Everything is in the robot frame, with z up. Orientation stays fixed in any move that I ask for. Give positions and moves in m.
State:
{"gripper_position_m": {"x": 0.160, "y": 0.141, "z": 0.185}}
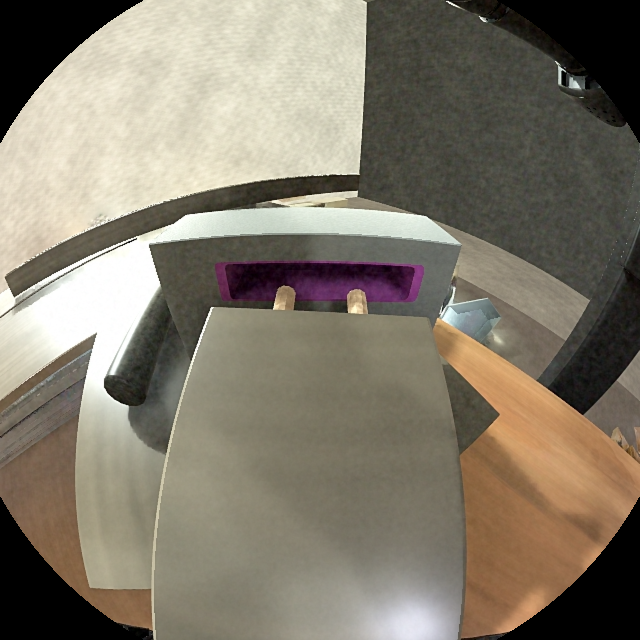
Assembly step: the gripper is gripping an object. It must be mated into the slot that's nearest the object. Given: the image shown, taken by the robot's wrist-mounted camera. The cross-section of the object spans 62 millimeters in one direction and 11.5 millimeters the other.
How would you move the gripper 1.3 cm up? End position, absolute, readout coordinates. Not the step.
{"x": 0.160, "y": 0.141, "z": 0.198}
